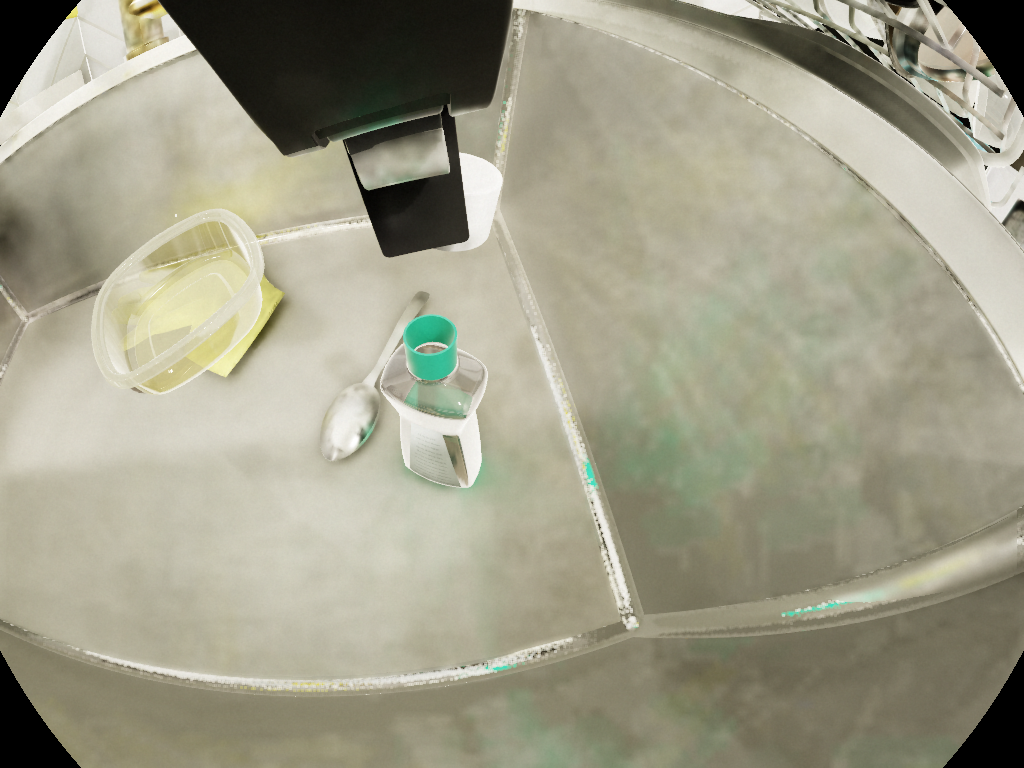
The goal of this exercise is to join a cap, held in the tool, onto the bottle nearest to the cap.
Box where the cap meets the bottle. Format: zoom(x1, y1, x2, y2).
zoom(320, 160, 570, 410)
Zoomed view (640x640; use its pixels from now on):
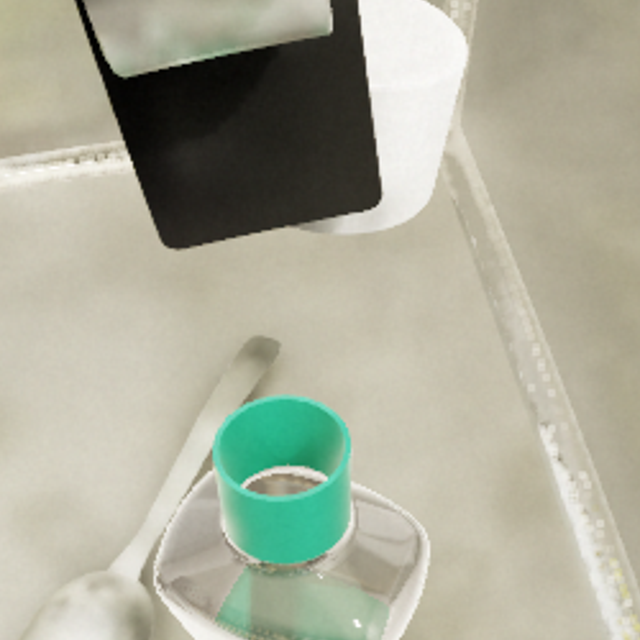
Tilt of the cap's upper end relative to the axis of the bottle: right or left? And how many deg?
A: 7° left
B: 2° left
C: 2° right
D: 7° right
D
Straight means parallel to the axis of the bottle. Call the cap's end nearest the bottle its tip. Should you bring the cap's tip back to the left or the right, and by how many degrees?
The right, 7°
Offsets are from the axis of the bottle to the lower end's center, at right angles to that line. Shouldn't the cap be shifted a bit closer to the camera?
No
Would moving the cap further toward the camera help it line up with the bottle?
No
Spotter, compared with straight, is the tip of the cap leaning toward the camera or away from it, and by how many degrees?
Away from the camera, 2°
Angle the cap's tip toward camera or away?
toward
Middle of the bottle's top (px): (281, 445)
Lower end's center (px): (328, 168)
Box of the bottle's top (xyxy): [212, 395, 350, 500]
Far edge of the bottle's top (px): (280, 394)
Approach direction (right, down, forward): [-0.11, 0.55, 0.83]
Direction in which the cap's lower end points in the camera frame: [-0.24, 0.53, 0.82]
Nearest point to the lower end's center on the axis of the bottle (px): (264, 161)
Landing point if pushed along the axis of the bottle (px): (330, 453)
